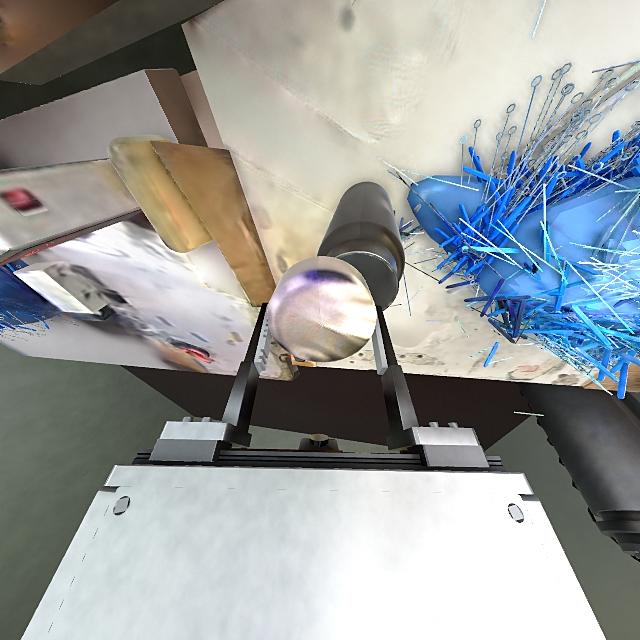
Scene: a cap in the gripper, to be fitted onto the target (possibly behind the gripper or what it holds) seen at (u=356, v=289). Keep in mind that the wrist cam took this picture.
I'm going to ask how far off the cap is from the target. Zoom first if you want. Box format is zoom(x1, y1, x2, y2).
zoom(220, 130, 480, 390)
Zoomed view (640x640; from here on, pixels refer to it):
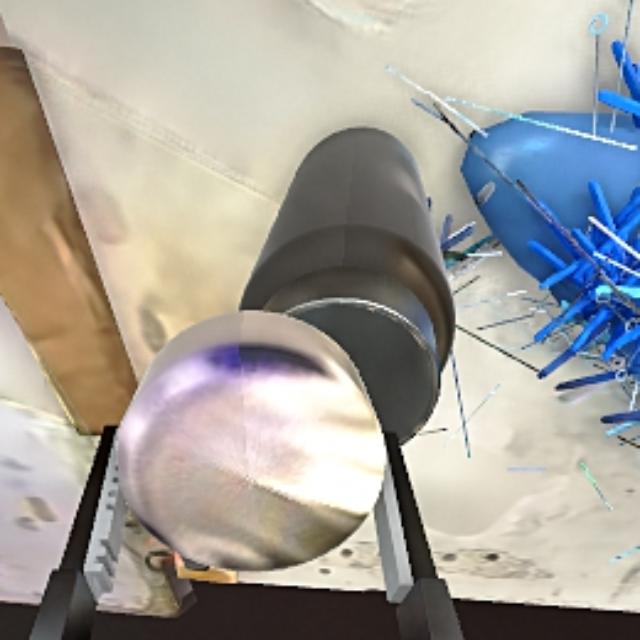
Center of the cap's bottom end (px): (251, 426)
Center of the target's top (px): (335, 392)
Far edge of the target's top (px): (317, 463)
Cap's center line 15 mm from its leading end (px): (250, 454)
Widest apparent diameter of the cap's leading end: 233 px
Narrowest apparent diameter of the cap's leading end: 203 px
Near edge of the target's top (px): (360, 298)
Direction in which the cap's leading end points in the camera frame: [0.03, -0.57, 0.82]
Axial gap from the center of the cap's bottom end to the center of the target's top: 13.1 mm
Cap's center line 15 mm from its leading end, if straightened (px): (242, 460)
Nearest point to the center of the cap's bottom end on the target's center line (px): (333, 419)
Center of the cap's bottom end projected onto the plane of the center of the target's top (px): (258, 400)

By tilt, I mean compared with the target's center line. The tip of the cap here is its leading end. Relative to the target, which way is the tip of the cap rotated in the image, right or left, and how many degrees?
Left, 8 degrees

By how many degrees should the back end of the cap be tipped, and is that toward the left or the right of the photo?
8°, toward the left.

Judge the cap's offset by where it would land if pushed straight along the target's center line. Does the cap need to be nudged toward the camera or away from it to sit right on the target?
Toward it

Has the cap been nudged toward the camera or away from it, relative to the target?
Away from it

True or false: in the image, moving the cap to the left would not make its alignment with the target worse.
False

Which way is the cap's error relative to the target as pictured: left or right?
Left

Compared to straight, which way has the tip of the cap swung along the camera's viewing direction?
Away from the camera
